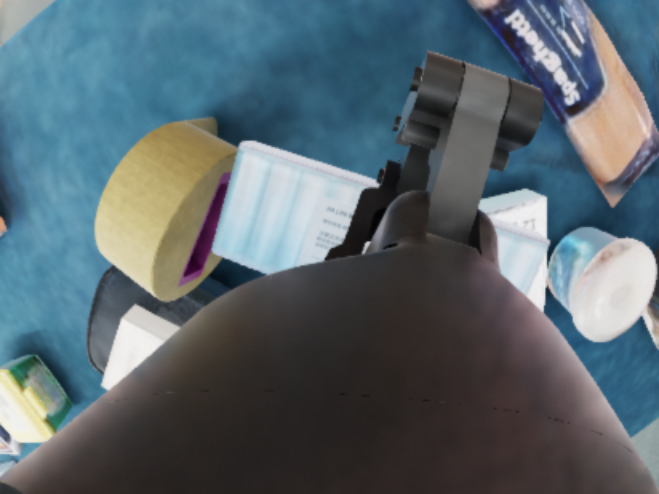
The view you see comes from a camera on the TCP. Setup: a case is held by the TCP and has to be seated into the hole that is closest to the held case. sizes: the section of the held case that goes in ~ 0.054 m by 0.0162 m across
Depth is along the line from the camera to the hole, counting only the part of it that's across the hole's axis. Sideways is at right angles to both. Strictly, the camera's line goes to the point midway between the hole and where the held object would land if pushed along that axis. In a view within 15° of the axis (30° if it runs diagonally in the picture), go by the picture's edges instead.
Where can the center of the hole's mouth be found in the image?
[210, 230]

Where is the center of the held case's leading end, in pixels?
[229, 195]

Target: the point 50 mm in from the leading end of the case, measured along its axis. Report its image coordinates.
[332, 232]

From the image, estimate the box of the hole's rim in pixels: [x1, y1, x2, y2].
[182, 180, 238, 278]

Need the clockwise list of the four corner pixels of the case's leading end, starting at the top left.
[238, 141], [249, 139], [221, 243], [209, 252]

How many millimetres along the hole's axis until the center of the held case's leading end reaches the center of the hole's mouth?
12.6 mm

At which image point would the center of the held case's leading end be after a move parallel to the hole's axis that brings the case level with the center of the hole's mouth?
[207, 183]

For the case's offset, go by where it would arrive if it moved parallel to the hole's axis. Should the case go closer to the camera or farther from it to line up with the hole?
Farther

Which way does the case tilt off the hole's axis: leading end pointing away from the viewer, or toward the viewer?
toward

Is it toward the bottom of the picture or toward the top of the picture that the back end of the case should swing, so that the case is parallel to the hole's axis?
down

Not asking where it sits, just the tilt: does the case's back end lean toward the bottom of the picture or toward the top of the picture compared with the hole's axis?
up

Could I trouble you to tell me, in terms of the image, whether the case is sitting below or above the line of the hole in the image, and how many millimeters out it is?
Above, 19.8 mm

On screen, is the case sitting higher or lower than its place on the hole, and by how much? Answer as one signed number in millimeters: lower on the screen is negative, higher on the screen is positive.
+19.8 mm

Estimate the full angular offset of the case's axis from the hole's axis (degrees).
9.6 deg
